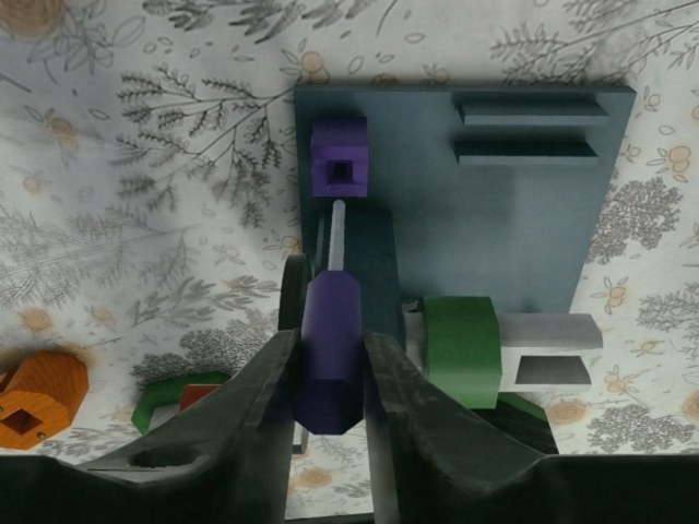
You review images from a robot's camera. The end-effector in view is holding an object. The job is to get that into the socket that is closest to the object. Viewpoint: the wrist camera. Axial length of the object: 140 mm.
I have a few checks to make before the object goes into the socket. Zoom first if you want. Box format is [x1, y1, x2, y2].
[280, 130, 410, 260]
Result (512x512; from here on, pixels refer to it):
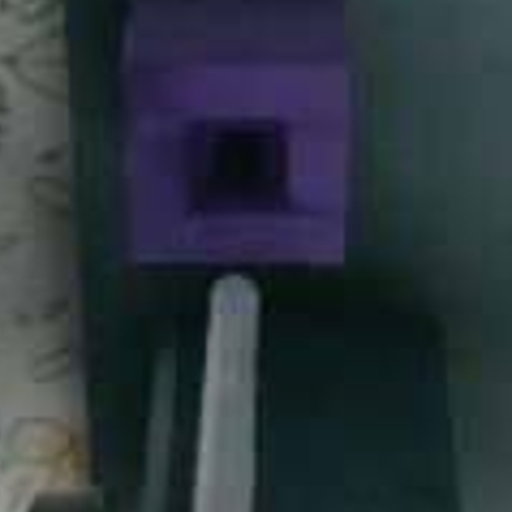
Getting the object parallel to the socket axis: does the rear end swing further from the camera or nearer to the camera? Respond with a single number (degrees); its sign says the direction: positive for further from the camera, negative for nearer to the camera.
11
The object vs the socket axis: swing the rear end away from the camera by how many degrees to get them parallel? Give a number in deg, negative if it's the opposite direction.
11
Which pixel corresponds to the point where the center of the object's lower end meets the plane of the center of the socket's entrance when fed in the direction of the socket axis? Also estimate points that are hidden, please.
(237,230)
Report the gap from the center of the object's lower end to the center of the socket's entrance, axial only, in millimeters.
14.4 mm
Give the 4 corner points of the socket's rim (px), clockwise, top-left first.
(188,122), (285,123), (284,209), (190,209)
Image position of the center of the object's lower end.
(235,291)
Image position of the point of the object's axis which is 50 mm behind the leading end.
(225,466)
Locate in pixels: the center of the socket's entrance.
(236,166)
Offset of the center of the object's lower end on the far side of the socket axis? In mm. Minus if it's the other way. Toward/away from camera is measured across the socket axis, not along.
8.5
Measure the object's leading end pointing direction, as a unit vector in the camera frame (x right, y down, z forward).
[0.00, -0.42, 0.91]
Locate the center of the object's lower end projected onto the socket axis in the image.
(234,225)
